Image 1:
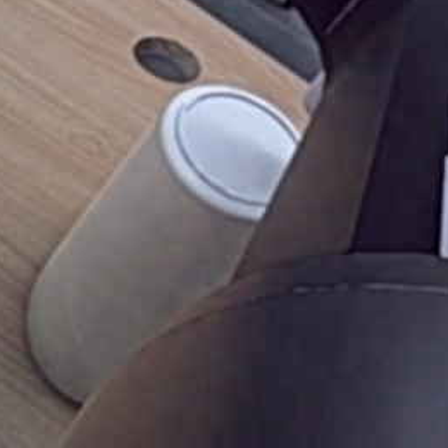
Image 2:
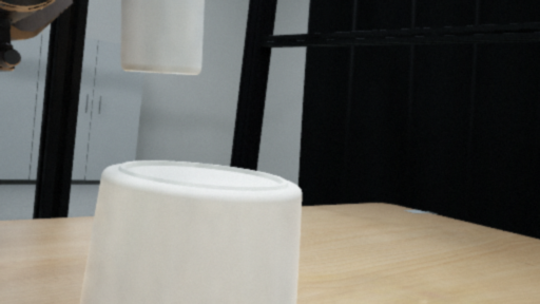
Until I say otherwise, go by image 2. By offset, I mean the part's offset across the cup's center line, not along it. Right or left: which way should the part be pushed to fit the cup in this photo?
It should be pushed to the right.

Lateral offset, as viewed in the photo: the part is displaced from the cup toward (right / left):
Left

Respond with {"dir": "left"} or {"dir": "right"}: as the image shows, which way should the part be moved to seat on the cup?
{"dir": "right"}

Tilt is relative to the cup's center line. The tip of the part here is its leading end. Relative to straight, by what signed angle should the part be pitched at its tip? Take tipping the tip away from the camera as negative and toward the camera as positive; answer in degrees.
+4°

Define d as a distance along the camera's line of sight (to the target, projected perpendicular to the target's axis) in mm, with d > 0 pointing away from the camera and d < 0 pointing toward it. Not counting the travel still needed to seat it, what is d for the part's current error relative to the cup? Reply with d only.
-7

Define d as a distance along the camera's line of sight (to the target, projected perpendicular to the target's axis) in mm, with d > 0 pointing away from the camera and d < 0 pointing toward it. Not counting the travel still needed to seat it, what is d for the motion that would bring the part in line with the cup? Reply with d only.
7

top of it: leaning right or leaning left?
left

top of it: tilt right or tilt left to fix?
right

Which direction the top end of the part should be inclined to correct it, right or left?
It should be inclined to the right.
